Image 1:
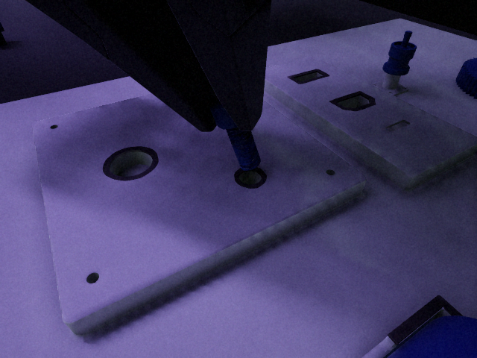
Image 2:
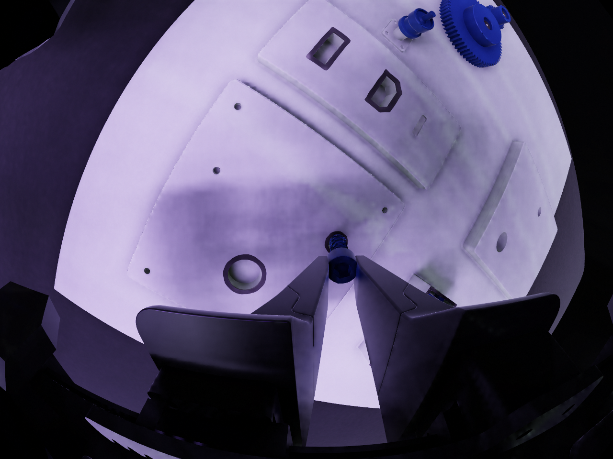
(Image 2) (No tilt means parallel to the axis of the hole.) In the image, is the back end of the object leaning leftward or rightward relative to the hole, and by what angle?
Leftward, 16.8°
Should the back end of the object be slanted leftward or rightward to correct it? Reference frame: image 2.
It should be slanted rightward.
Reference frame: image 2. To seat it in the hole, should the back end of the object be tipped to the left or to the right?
right
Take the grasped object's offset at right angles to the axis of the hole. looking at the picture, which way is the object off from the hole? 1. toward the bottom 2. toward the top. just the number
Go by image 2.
2
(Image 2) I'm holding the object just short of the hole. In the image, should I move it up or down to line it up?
down
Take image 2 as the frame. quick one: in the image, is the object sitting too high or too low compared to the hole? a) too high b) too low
a
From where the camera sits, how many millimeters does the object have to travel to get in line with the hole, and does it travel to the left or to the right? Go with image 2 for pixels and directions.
1.1 mm, to the right
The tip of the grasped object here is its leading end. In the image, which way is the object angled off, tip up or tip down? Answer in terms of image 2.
Tip up
